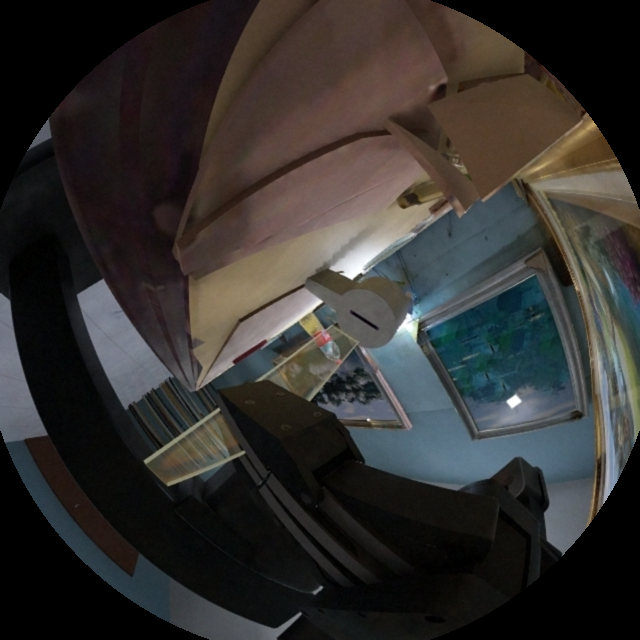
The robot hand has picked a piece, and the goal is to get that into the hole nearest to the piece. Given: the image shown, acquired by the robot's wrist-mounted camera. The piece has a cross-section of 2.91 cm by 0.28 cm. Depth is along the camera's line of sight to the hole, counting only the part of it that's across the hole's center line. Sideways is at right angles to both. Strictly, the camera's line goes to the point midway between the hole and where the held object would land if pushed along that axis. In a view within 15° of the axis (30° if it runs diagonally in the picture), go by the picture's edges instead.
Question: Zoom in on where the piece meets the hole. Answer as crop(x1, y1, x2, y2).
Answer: crop(210, 250, 380, 420)
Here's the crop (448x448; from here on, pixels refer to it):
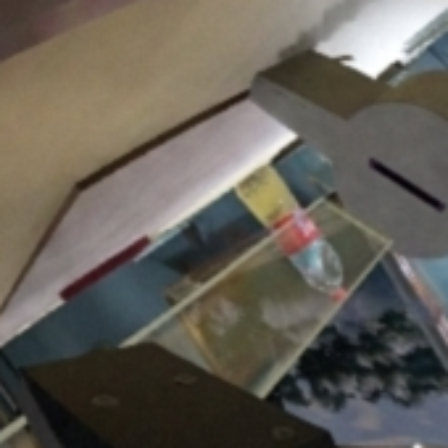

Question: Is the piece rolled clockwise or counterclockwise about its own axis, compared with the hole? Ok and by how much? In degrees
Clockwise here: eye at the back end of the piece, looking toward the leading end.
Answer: clockwise, 1.7°

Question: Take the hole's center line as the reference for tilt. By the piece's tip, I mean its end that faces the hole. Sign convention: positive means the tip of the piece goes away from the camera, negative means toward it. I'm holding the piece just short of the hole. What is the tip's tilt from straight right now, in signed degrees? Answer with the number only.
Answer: 20.2

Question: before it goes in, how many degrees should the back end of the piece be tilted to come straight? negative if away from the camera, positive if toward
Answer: -20.2°

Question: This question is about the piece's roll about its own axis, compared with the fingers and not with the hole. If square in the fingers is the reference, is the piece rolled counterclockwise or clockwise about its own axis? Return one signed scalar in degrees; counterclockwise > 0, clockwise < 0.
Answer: -0.1

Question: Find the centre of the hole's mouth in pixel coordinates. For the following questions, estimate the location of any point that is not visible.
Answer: (406, 184)

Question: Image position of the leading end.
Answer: (358, 220)

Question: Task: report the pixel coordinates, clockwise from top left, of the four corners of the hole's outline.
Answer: (376, 160), (440, 202), (436, 209), (373, 168)

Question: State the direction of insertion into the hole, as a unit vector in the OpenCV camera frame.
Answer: [0.57, -0.42, 0.71]

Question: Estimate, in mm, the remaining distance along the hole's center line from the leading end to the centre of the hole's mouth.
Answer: 33.7 mm

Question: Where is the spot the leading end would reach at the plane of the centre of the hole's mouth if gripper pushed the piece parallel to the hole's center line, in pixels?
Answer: (400, 180)

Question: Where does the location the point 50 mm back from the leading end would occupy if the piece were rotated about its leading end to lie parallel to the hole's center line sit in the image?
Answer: (272, 299)
